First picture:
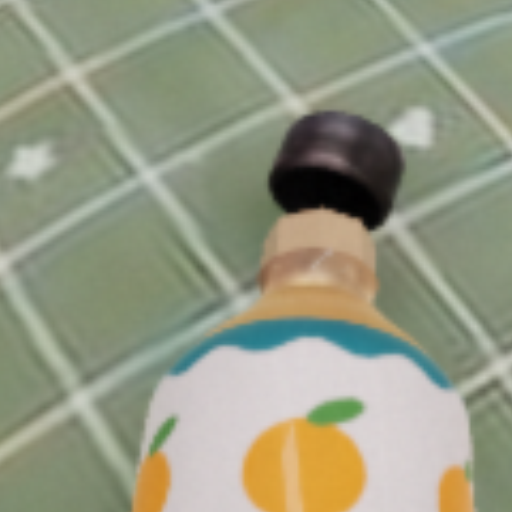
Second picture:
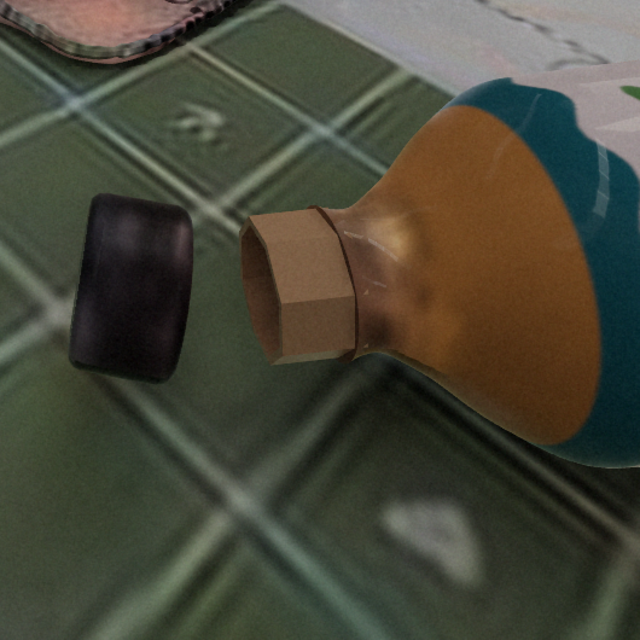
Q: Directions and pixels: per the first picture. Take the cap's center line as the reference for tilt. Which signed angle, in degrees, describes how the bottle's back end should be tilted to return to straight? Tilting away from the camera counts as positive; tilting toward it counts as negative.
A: +11°
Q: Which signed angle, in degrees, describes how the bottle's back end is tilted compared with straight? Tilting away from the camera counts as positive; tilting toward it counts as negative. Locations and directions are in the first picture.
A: -11°
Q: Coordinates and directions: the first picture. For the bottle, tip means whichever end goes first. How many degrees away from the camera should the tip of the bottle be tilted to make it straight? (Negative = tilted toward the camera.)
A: -11°
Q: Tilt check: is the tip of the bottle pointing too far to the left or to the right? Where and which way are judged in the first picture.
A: left
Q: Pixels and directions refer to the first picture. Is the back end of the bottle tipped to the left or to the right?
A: right
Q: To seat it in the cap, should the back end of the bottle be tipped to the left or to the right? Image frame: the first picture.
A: left
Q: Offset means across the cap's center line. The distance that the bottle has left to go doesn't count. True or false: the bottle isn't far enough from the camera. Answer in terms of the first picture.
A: True
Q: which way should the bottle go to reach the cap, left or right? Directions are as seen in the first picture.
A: left
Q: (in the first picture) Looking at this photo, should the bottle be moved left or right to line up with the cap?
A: It should be moved left.
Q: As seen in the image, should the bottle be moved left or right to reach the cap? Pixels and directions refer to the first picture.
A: Left
